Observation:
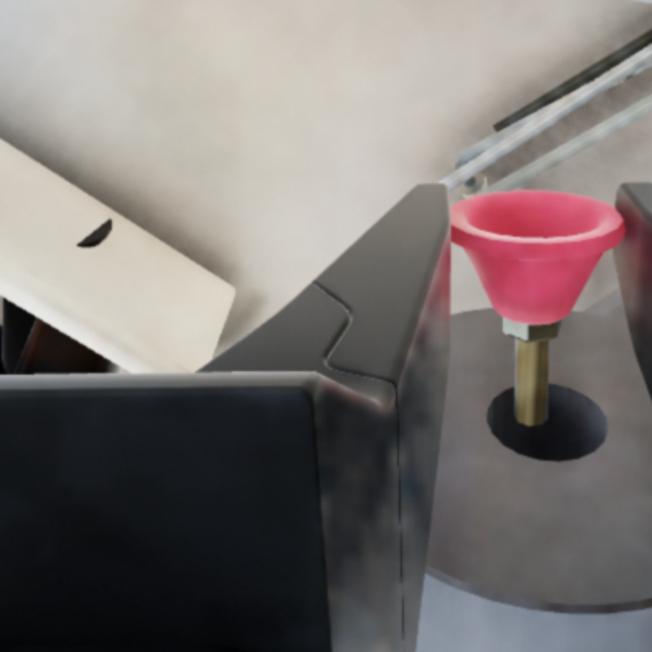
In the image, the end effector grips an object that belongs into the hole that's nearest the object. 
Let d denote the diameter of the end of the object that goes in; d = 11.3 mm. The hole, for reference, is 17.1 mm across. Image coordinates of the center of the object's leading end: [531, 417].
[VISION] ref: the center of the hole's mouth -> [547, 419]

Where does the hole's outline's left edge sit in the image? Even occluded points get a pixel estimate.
[486, 412]
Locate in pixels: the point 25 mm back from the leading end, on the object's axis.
[533, 238]
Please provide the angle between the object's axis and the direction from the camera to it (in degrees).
60°
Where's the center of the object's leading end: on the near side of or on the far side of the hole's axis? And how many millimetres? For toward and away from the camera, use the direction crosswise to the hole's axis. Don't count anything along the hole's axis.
near side, 6.4 mm
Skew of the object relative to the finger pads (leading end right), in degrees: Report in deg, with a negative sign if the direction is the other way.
0
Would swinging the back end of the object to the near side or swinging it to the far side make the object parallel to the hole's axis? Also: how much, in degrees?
near side, 7°
